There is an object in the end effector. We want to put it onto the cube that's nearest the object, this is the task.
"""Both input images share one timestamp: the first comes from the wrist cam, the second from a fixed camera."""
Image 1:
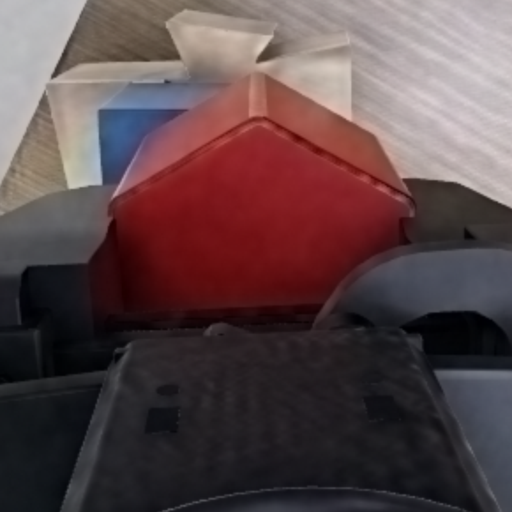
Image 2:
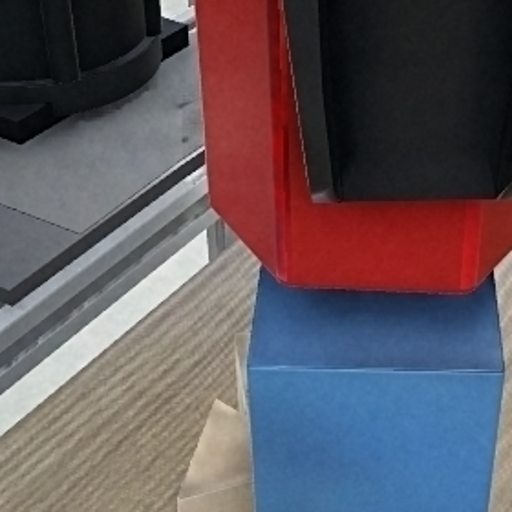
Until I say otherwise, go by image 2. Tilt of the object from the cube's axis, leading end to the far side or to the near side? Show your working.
Leading end at (378, 210)
10 mm back along its center line: (380, 142)
If it were straight, that would be at (380, 144)
The difference has a component of 2.3 px to the far side
At about 3.98 px/mm, that's 2.3 / 3.98 = 0.6 mm
Its back end leans asin(0.6 / 10) = 3° that way, so its leading end points to the near side
=> Near side
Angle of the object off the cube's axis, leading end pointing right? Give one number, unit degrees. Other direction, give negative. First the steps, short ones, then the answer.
Leading end at (378, 210)
10 mm back along its center line: (380, 142)
If it were straight, that would be at (380, 144)
The difference has a component of 0.5 px left
At about 7.85 px/mm, that's 0.5 / 7.85 = 0.1 mm
Its back end leans asin(0.1 / 10) = 1° that way, so its leading end points right
=> 1
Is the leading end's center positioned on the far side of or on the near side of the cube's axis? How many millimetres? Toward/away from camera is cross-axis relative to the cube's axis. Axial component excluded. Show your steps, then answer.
Image 2: leading end at (378, 210), cube at (377, 292)
Image 1: leading end at (260, 201), cube at (187, 195)
Let g be the gap along the axis, d the offset away from image 2's camera, and s the offset to the right in image 2
s ≈ -0.2 mm
In image 2 it looks 10.9 mm out along the axis: 0.8 g + 0.6 d = 10.9
In image 1 it looks 11.5 mm across the axis (right is positive): 0.91 d + 0.42 s = 11.5
Solving: g = 4.1 mm, d = 12.7 mm
=> 12.7 mm to the far side
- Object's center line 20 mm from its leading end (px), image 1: (260, 237)
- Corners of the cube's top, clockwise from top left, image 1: (95, 107), (273, 108), (275, 278), (106, 278)
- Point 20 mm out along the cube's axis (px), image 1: (171, 230)
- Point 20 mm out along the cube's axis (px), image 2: (382, 155)
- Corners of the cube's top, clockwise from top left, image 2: (264, 222), (491, 229), (508, 374), (243, 367)
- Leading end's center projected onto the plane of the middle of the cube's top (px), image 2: (377, 235)
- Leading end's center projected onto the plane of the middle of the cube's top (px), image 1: (261, 195)
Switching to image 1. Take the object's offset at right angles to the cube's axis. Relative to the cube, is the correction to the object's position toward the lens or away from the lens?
Away from the lens
